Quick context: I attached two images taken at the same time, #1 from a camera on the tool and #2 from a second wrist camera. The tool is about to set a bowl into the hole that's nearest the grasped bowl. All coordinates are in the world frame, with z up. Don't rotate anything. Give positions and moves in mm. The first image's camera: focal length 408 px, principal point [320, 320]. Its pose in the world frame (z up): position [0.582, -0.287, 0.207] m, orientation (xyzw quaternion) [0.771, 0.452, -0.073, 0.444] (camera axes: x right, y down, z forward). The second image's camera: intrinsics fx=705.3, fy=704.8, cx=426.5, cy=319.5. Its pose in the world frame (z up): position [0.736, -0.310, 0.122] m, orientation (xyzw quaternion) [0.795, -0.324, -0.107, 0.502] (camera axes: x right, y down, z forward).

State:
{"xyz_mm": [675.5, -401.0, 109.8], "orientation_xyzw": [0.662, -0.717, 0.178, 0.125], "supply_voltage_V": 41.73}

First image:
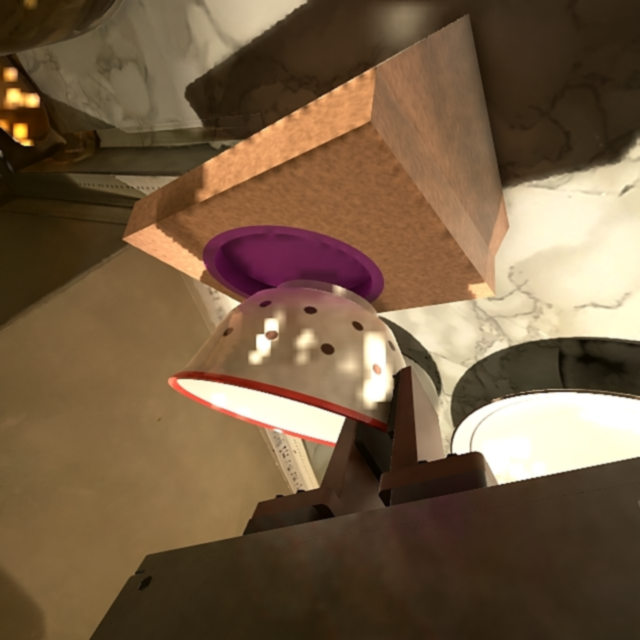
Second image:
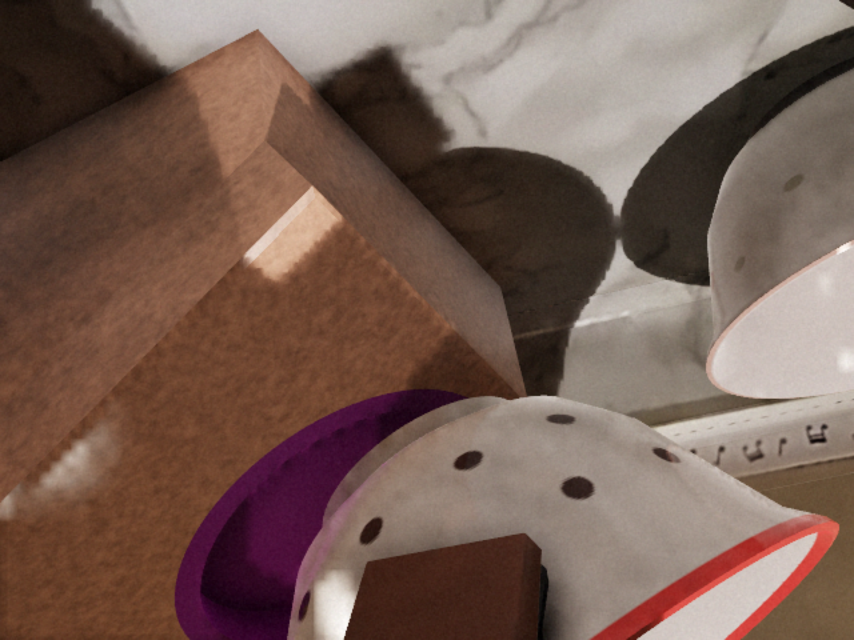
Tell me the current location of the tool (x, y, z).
[675.5, -401.0, 109.8]
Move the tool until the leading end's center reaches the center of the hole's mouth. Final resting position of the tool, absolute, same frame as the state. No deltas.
[652.5, -399.4, 116.5]
